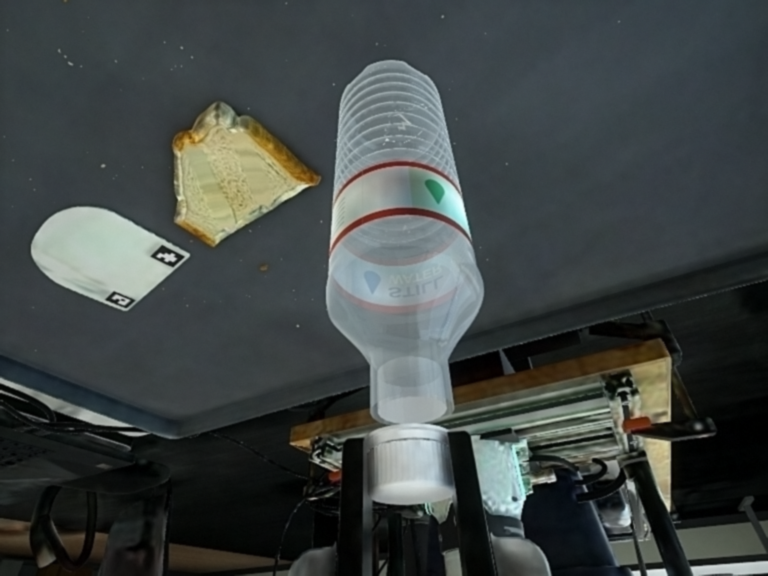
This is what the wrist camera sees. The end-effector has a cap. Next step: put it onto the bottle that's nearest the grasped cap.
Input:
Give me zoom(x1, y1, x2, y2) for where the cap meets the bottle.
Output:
zoom(300, 350, 440, 490)
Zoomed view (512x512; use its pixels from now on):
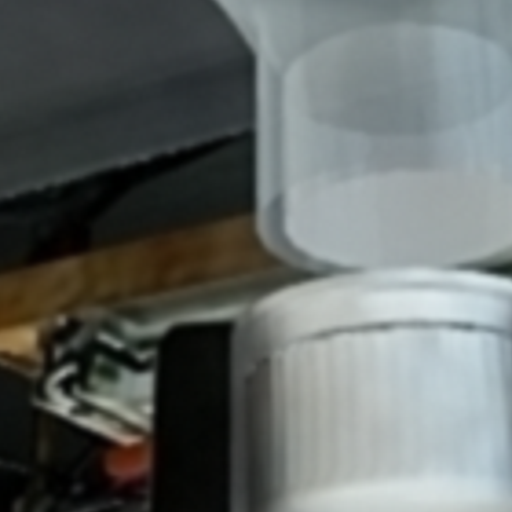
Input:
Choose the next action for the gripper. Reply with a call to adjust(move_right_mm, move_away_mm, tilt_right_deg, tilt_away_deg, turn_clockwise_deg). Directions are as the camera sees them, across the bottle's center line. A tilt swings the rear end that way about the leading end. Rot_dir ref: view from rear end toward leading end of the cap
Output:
adjust(1.8, -0.1, 0, -1, 0)
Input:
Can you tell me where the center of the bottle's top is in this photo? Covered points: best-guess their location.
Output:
(410, 223)
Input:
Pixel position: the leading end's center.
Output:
(395, 321)
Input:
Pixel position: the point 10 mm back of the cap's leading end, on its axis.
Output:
(404, 446)
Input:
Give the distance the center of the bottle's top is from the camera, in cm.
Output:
14.1 cm
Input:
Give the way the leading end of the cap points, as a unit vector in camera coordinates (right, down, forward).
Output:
[-0.03, -0.79, 0.61]
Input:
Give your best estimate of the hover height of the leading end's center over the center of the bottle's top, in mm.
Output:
8.4
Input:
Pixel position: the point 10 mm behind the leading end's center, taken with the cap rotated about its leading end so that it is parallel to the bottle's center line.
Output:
(403, 446)
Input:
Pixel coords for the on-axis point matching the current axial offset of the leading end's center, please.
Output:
(417, 319)
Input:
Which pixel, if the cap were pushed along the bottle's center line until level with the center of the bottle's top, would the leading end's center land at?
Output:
(389, 225)
